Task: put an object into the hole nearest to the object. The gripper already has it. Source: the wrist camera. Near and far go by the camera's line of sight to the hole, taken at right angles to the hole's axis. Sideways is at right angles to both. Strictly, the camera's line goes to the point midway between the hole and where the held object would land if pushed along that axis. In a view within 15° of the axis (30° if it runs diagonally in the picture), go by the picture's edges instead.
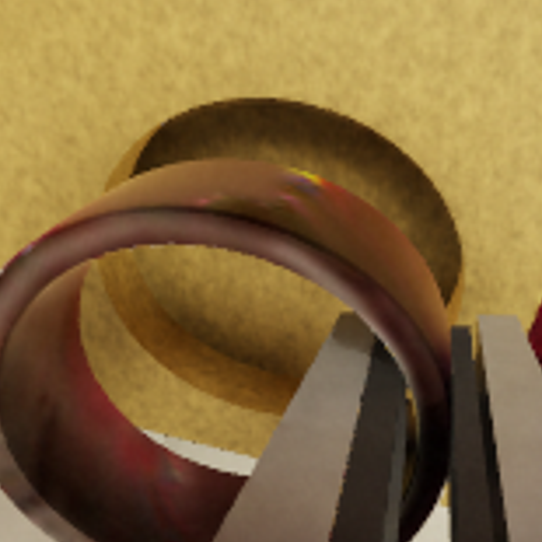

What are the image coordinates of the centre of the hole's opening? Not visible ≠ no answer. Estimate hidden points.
(280, 271)

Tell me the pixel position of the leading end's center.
(249, 344)

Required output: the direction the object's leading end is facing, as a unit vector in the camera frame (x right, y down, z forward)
[0.03, -0.40, 0.92]

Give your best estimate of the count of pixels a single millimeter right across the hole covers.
8.1

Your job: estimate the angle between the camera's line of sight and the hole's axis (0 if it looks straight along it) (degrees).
26°

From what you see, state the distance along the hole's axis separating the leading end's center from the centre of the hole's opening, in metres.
0.0143 m

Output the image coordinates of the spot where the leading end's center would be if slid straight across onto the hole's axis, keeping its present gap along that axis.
(254, 324)

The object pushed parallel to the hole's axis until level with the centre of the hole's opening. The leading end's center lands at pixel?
(275, 289)

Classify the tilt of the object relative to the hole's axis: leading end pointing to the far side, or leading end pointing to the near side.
far side

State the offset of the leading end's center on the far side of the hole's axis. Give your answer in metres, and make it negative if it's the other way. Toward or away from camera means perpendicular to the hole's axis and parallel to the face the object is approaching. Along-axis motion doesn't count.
+0.0026

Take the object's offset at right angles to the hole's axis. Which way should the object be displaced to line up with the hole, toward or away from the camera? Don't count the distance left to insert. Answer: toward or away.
toward
